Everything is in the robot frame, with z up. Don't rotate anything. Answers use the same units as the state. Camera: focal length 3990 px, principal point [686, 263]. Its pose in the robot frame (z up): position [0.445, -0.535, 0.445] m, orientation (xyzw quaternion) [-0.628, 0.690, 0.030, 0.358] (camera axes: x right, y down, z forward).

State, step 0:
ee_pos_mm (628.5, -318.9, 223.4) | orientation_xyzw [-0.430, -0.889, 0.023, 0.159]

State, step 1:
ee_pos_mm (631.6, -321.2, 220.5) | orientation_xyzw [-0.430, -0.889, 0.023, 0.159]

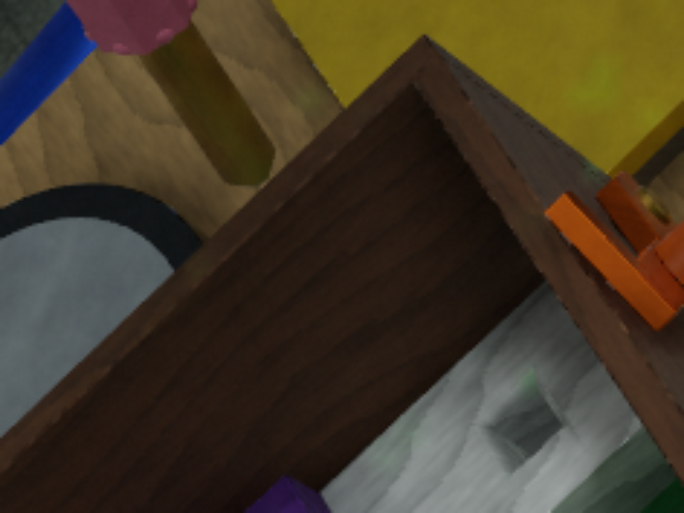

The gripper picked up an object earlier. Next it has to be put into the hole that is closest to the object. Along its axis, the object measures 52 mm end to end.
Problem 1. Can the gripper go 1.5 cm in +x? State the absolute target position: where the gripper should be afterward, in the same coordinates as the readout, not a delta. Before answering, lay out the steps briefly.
Now at (631.6, -321.2, 220.5)
Move by (15.0, 0.0, 0.0)
x: 631.6 + 15.0 = 646.6
y: -321.2 + 0.0 = -321.2
z: 220.5 + 0.0 = 220.5
Answer: (646.6, -321.2, 220.5)

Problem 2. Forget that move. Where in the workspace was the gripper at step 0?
(628.5, -318.9, 223.4)
